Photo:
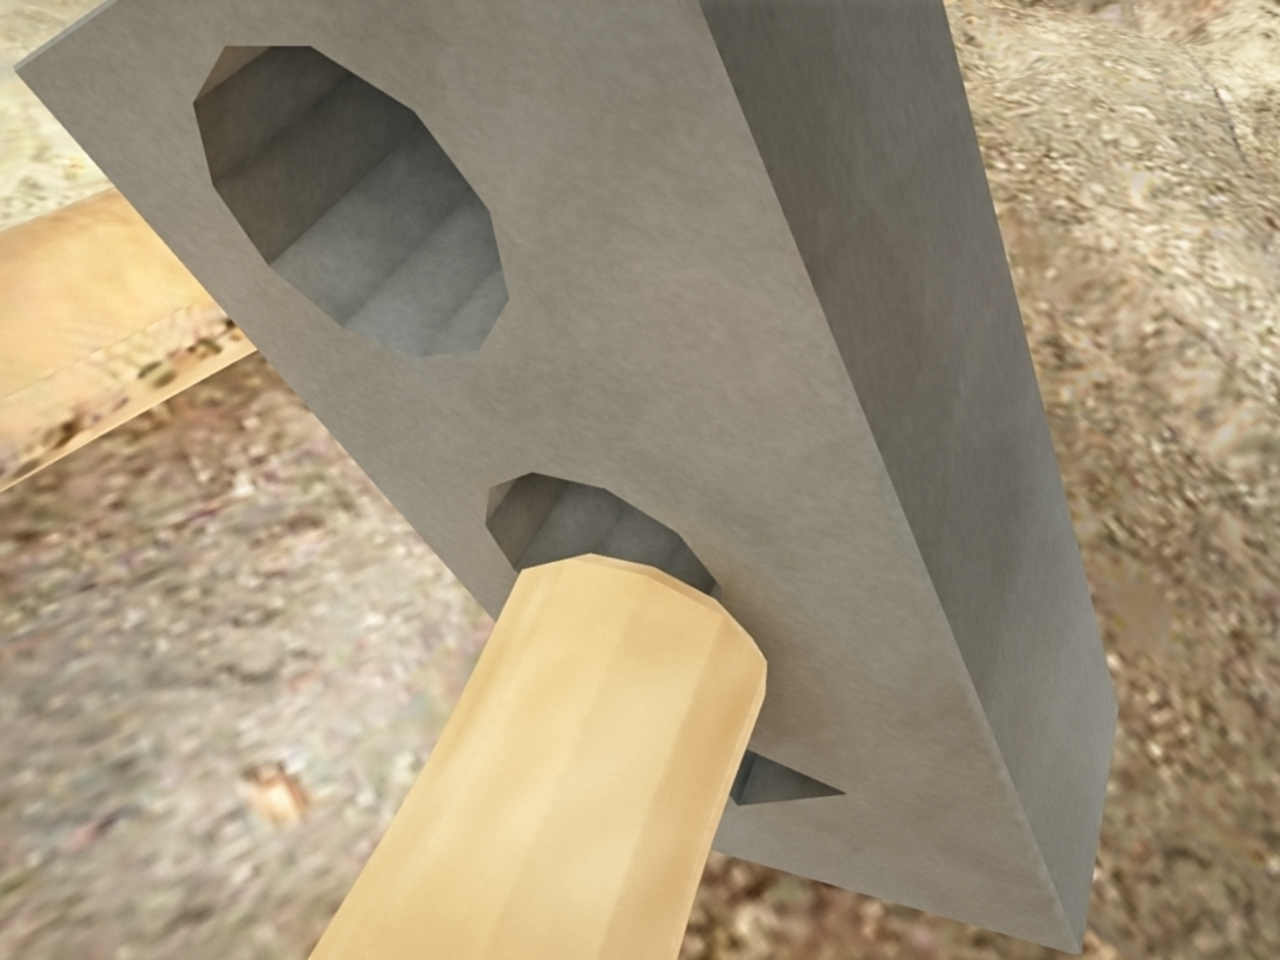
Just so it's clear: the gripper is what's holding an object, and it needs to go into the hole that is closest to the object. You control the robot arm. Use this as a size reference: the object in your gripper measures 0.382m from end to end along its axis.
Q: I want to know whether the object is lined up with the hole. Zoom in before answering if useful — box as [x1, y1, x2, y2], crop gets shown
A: [370, 270, 1060, 960]
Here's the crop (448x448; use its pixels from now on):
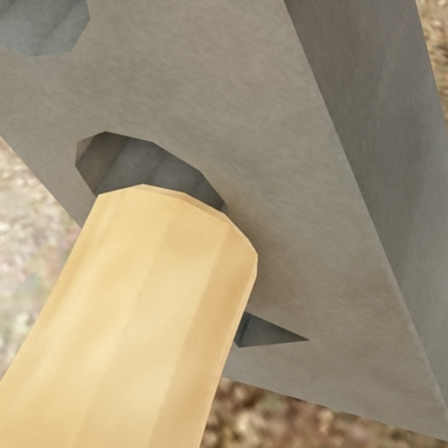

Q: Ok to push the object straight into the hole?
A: Not yet. Tilt the object's back end 4.0 degrees left, pivoting on its leading end. Shift the object 8.4 mm left and 5.0 mm away from the camera. Then push it straight in.

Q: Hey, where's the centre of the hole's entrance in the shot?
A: (149, 192)

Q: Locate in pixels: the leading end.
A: (179, 227)

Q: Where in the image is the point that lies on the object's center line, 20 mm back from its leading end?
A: (137, 327)

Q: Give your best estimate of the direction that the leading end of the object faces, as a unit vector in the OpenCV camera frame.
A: [0.36, -0.77, 0.53]

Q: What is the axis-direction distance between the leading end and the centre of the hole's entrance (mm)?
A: 6.1

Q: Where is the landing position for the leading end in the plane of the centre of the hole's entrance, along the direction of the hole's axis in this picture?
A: (192, 202)

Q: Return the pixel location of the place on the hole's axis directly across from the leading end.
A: (135, 216)

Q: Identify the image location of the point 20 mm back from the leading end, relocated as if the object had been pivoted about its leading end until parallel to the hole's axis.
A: (130, 322)
